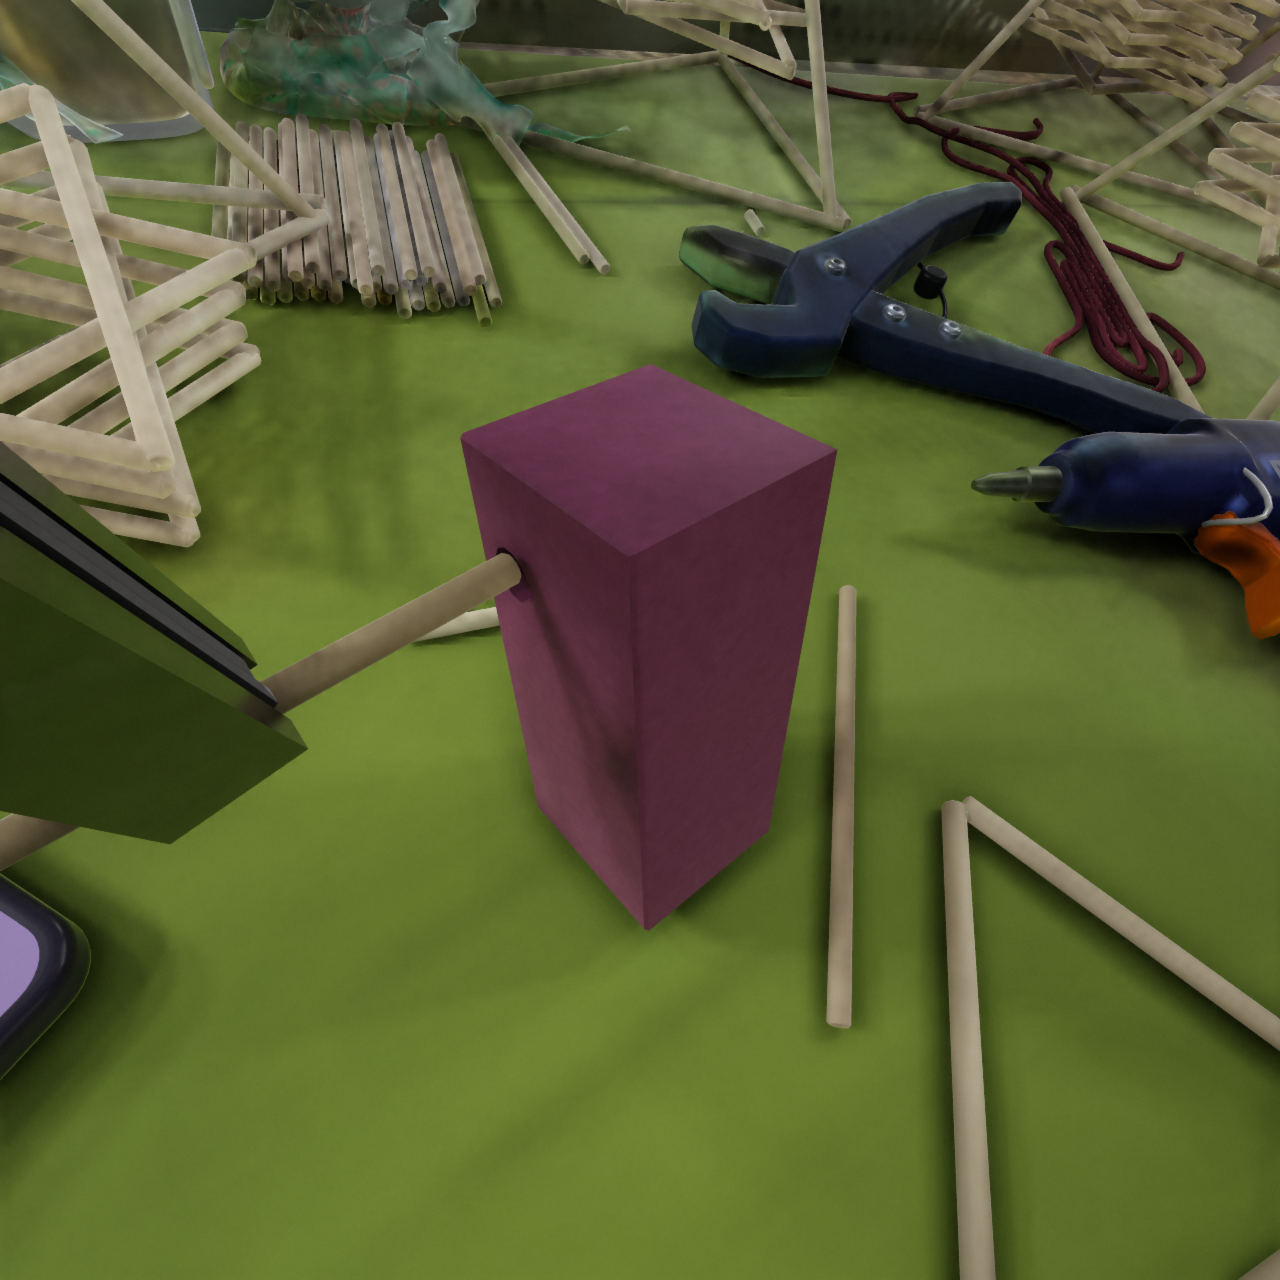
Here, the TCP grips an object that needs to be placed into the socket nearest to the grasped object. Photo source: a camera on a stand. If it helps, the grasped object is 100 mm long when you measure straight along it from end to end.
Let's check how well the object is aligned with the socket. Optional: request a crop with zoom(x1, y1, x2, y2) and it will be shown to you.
zoom(270, 440, 600, 770)
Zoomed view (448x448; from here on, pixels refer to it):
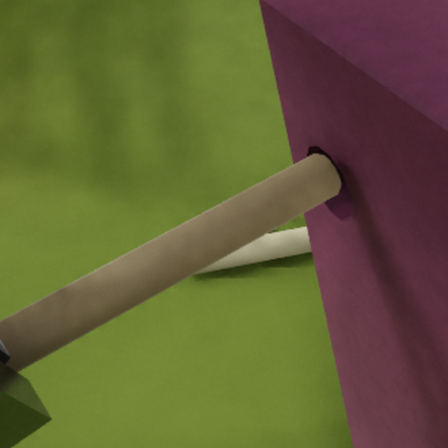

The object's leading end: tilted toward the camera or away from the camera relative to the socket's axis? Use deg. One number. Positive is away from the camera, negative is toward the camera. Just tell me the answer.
-4

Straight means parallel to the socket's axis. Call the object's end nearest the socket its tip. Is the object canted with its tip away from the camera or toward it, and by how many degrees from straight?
Tip toward the camera, 4°

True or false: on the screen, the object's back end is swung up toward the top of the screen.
False

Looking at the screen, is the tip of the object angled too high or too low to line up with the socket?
Too high

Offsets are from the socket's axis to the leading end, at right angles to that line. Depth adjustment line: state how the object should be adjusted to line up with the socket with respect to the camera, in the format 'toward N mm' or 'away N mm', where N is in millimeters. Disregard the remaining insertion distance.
away 5.0 mm

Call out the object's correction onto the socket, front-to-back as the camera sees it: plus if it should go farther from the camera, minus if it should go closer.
+5.0 mm

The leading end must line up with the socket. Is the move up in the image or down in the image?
down

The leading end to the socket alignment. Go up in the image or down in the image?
down
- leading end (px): [330, 171]
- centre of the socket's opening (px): [329, 184]
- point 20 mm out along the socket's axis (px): [134, 279]
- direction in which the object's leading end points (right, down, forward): [0.78, -0.50, 0.38]
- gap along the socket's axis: 1.2 mm
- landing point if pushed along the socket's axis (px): [342, 165]
